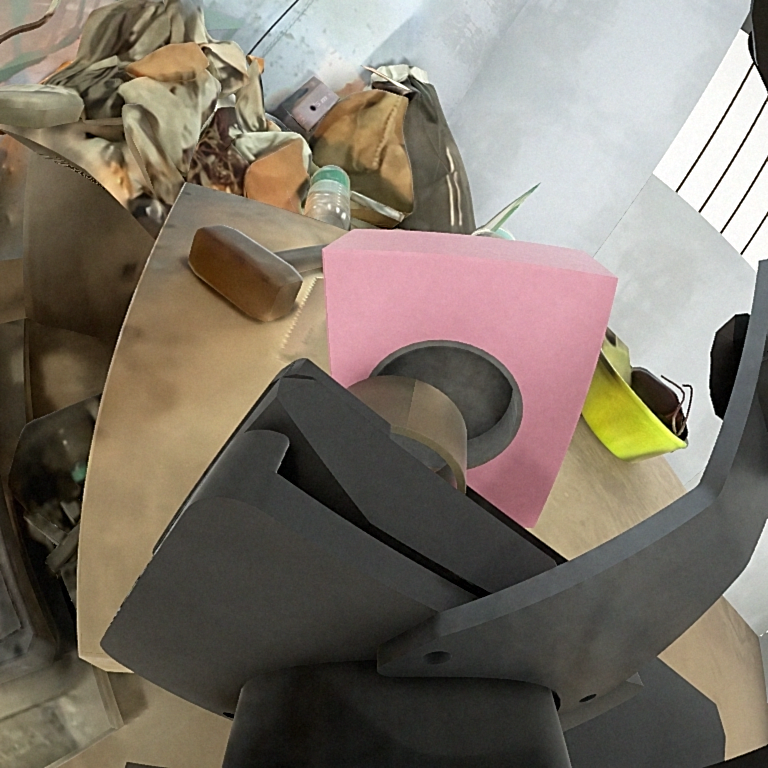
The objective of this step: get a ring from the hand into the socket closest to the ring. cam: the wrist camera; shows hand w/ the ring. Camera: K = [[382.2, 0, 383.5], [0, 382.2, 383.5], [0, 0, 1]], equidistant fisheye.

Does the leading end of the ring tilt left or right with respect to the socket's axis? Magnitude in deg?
Left, 1 degree
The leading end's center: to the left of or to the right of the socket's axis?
Left
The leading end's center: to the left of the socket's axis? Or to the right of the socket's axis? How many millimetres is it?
Left, 16 mm
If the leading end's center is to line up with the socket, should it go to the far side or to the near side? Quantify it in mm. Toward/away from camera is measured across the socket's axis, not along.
Near side, 12 mm
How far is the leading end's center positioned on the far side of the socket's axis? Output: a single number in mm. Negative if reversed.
+12
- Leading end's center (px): [396, 434]
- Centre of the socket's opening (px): [441, 414]
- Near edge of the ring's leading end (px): [404, 375]
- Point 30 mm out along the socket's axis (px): [435, 469]
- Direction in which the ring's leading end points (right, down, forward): [0.17, -0.53, 0.83]
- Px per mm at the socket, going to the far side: 2.1
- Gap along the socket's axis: 3 mm
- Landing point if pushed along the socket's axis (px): [397, 430]
